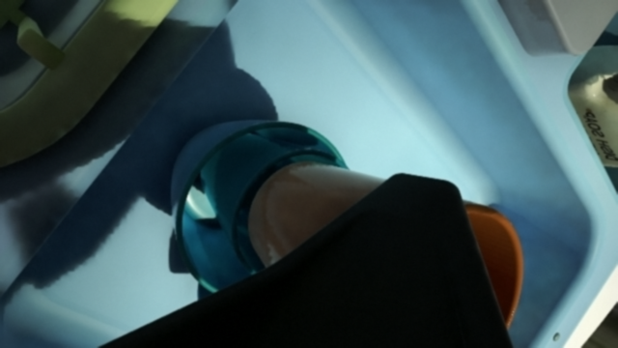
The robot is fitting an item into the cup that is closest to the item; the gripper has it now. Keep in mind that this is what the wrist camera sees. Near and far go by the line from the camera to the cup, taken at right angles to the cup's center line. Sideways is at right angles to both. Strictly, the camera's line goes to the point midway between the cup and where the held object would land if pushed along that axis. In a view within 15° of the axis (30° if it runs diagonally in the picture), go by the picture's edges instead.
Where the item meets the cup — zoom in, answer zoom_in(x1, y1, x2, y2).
zoom_in(120, 40, 420, 340)
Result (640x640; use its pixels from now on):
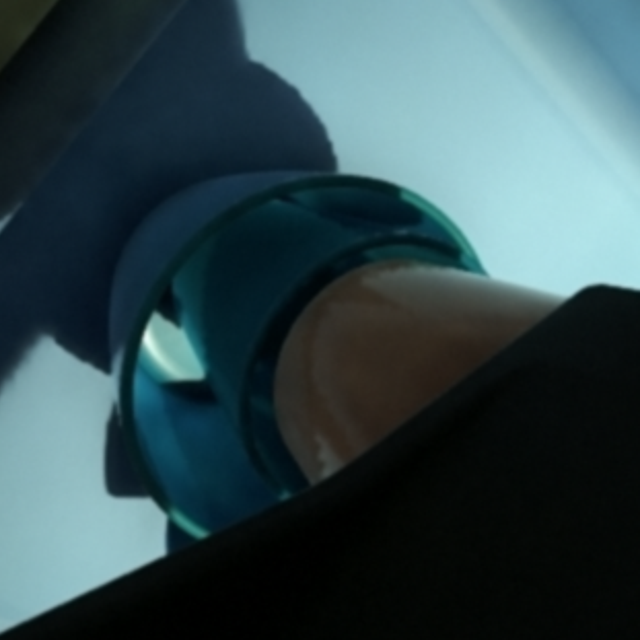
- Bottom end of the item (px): (381, 372)
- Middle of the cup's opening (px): (387, 384)
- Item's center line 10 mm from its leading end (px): (422, 401)
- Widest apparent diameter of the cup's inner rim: 287 px
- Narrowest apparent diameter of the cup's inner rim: 232 px
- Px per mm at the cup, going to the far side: 6.1
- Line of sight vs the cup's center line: 36 deg
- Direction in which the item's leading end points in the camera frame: [-0.50, -0.26, 0.83]
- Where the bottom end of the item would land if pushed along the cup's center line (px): (368, 362)
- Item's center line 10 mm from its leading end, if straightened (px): (420, 402)

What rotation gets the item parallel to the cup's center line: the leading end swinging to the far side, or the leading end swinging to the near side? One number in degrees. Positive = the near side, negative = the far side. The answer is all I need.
-1

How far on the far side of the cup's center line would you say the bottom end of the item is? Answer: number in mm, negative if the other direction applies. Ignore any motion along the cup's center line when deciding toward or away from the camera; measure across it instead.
-4.7

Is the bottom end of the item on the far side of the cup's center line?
No
